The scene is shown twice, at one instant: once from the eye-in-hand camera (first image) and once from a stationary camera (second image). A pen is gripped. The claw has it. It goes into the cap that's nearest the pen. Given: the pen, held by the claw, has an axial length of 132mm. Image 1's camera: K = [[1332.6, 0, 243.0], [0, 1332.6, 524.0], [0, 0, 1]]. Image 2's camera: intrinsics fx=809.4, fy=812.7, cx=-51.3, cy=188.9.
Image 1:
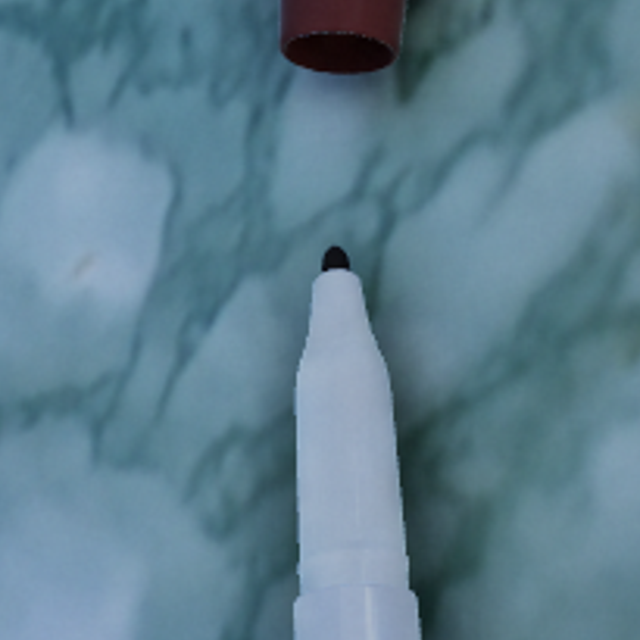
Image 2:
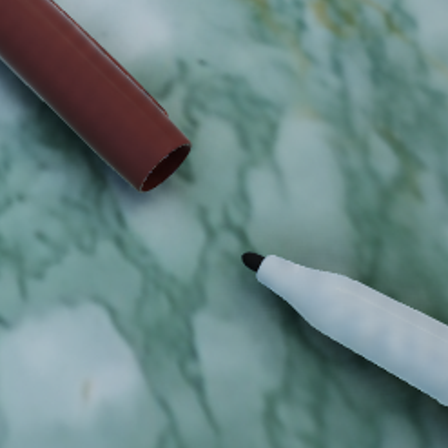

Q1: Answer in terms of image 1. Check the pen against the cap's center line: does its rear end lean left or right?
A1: Right
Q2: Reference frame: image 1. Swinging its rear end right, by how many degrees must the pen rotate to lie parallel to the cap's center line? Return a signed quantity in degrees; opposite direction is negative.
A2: -7
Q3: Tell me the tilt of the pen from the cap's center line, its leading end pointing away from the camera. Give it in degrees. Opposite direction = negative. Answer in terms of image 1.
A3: 18
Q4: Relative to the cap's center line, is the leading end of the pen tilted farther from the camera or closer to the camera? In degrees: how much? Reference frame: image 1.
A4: Farther, 18°
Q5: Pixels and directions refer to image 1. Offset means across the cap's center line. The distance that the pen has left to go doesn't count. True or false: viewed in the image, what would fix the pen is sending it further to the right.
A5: False
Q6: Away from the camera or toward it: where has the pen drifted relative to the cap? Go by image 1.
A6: Away from it
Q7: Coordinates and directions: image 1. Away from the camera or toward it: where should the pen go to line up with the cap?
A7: Toward it
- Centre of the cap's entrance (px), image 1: (339, 53)
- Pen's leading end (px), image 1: (334, 246)
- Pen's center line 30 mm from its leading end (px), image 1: (353, 568)
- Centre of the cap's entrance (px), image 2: (165, 168)
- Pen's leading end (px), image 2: (242, 255)
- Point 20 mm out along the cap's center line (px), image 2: (266, 267)
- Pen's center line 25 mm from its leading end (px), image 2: (420, 350)
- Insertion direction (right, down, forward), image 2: [-0.59, -0.70, 0.40]
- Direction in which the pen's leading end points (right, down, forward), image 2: [-0.69, -0.43, 0.57]
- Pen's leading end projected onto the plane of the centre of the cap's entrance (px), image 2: (163, 176)
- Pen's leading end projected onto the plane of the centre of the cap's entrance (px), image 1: (348, 65)
